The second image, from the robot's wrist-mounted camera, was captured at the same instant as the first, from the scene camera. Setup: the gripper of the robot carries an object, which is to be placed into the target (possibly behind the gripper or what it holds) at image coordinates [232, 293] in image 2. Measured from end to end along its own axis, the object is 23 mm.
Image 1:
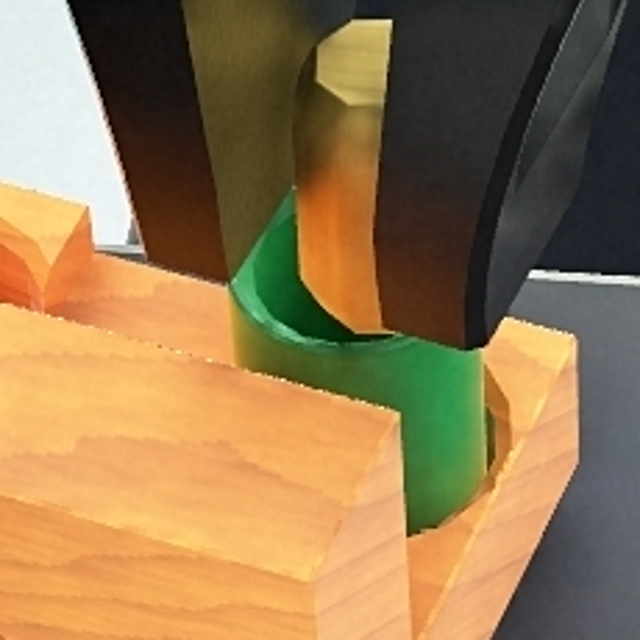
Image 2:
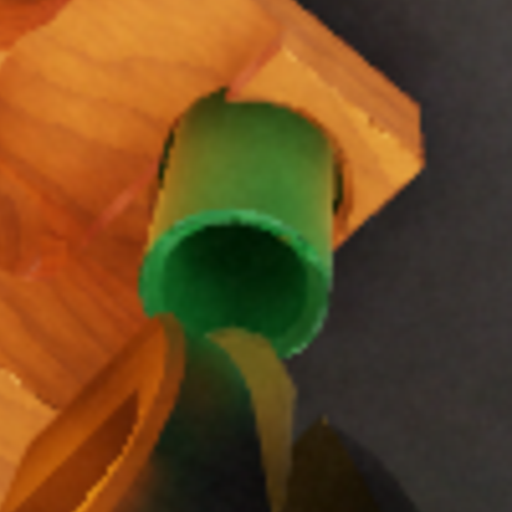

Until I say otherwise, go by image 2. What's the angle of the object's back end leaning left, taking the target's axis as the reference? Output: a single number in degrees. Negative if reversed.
0
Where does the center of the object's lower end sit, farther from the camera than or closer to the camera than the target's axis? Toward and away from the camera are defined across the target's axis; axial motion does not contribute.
farther
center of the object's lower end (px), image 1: x=382, y=292
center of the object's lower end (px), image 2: x=233, y=361
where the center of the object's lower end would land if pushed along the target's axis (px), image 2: x=235, y=346
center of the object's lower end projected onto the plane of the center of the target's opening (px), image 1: x=383, y=317
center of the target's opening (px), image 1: x=351, y=259
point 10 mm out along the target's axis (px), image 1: x=345, y=159
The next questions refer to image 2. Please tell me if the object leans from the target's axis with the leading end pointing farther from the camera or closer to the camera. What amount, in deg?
closer, 2°
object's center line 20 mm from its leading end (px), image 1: x=375, y=93
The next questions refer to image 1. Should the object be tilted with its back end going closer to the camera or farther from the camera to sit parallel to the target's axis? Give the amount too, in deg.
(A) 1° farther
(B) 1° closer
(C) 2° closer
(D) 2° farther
D
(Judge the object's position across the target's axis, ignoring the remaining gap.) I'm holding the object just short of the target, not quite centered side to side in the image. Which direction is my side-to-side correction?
Leftward.
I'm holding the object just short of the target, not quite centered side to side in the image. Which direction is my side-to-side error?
Rightward.
